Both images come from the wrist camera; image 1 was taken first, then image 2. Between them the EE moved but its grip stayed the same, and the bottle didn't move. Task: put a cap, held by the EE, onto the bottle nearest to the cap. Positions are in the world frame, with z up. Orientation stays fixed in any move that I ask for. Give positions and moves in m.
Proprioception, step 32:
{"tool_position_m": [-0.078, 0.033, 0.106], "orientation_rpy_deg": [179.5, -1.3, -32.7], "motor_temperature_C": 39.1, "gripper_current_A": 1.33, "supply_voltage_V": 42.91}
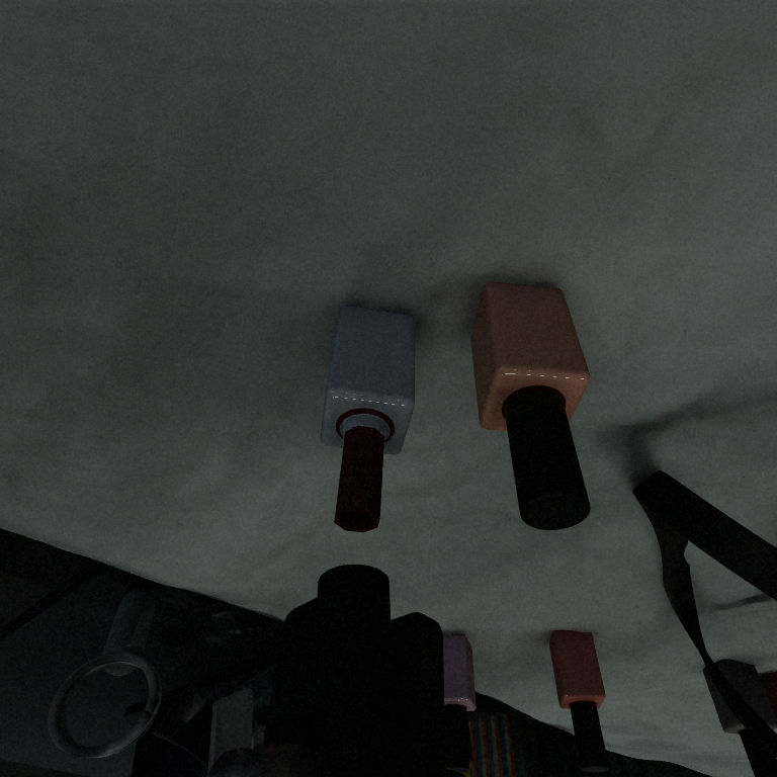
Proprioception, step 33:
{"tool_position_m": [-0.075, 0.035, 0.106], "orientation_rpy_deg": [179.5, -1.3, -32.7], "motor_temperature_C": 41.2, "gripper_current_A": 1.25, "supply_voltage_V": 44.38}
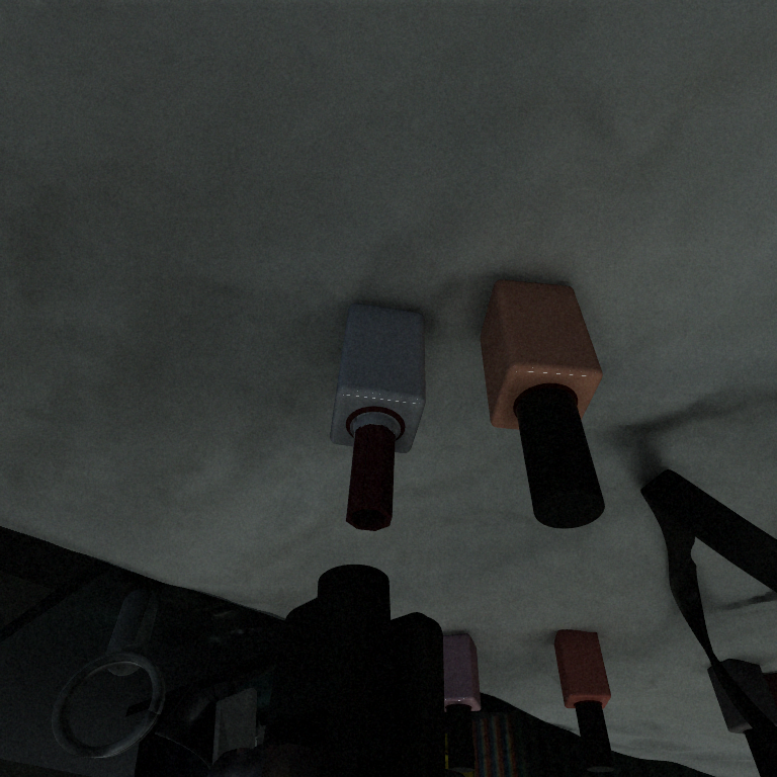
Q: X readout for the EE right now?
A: -0.075 m

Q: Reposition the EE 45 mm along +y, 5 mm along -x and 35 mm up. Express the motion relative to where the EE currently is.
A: [-0.005, 0.045, 0.035]

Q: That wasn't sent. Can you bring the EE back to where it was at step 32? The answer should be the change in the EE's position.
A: [-0.003, -0.002, 0.000]
